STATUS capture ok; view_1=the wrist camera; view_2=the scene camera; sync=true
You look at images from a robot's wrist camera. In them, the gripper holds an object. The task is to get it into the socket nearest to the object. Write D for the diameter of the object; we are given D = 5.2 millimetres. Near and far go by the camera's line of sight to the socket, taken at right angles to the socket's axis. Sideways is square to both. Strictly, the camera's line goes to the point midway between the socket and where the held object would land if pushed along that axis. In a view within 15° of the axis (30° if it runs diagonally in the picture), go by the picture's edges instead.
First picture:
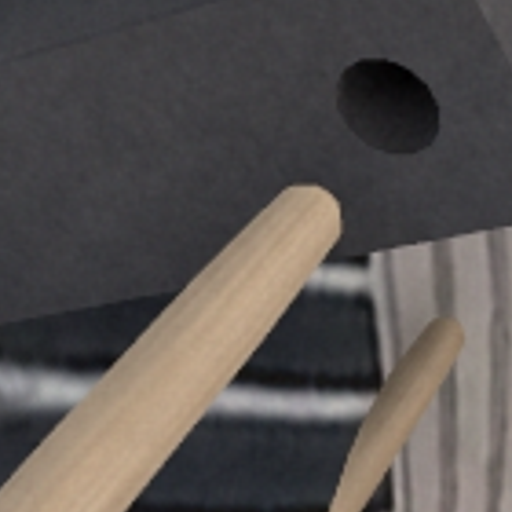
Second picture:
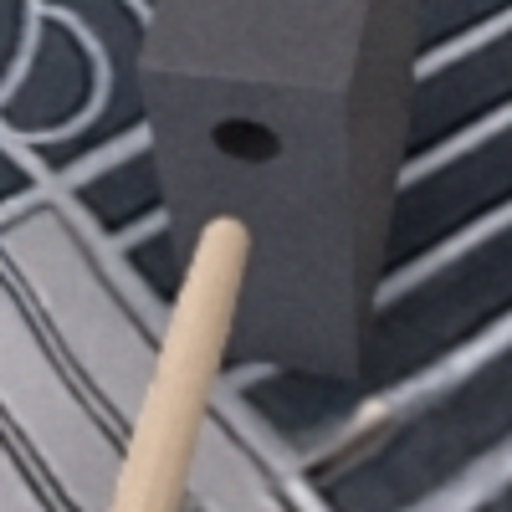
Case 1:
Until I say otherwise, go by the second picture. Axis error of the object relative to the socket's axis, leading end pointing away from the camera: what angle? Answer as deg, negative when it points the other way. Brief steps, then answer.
Leading end at (229,227)
20 mm back along its center line: (167,431)
If it were straight, that would be at (177,430)
The difference has a component of 3.4 px further from the camera
At about 5.25 px/mm, that's 3.4 / 5.25 = 0.6 mm
Its tail end leans asin(0.6 / 20) = 2° that way, so its leading end points nearer to the camera
=> -2
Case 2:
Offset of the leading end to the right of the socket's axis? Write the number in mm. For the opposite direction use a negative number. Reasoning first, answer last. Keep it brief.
Leading end at (229,227), socket at (246,140)
Gap along the axis ≈ 9.2 mm
Pushed straight in, it lands at (251,143)
Its miss has a component of 5.8 px to the right
Scale that way ≈ 11.14 px/mm
Offset = 5.8 / 11.14 = 0.5 mm
=> +0.5
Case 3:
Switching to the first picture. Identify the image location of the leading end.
(317,206)
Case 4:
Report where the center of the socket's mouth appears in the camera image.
(387,107)
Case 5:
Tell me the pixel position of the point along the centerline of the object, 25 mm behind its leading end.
(76,485)
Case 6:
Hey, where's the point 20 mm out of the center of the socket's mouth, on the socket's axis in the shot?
(229,316)
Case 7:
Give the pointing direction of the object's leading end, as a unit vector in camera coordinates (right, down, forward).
[0.52, -0.56, 0.64]
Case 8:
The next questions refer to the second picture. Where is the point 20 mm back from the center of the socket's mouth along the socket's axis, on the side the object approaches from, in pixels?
(196,329)
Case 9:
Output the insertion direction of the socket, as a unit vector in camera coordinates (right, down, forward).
[0.29, -0.77, 0.56]
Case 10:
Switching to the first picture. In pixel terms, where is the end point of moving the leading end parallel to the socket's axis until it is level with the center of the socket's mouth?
(386,115)
